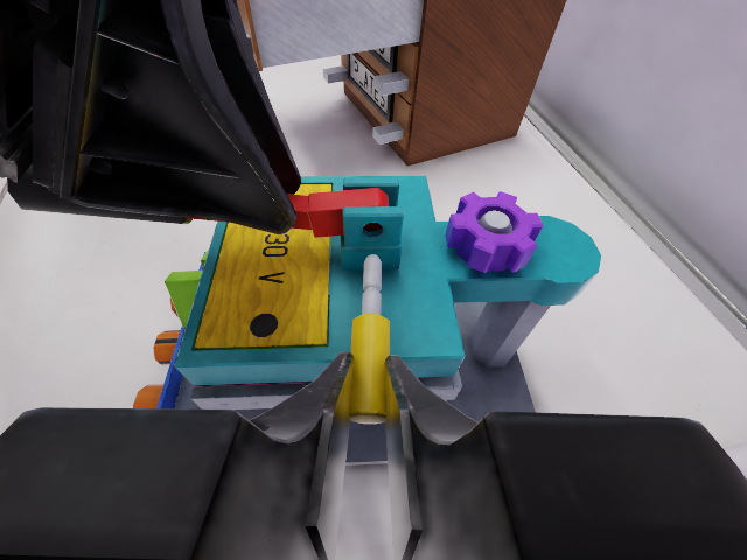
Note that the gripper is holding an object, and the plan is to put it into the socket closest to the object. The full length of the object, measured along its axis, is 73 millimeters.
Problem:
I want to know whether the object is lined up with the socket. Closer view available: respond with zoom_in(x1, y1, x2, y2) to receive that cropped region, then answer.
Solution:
zoom_in(290, 210, 420, 340)
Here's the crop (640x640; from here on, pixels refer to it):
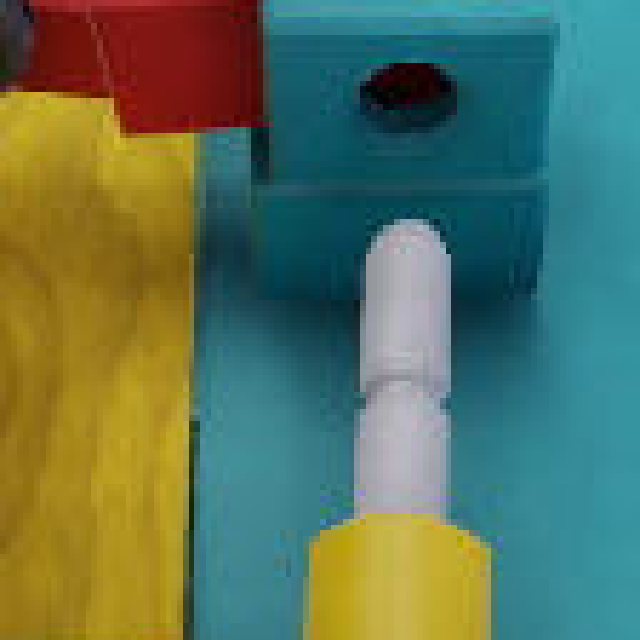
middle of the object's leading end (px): (409, 234)

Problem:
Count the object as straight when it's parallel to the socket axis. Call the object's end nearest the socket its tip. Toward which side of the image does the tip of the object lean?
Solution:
Right

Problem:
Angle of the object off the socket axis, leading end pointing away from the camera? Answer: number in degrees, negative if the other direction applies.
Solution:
-3

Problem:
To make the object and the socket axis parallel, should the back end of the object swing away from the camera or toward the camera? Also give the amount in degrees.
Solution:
toward, 3°
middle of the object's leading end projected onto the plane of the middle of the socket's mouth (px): (405, 141)

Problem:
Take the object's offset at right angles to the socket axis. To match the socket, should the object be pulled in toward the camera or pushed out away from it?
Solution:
Pulled in

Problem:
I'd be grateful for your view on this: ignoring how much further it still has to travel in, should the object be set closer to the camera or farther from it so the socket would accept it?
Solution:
closer
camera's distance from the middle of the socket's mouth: 17.5 cm
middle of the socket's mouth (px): (409, 108)
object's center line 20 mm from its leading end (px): (403, 413)
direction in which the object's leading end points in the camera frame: [0.02, -0.83, 0.56]
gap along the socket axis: 12.0 mm
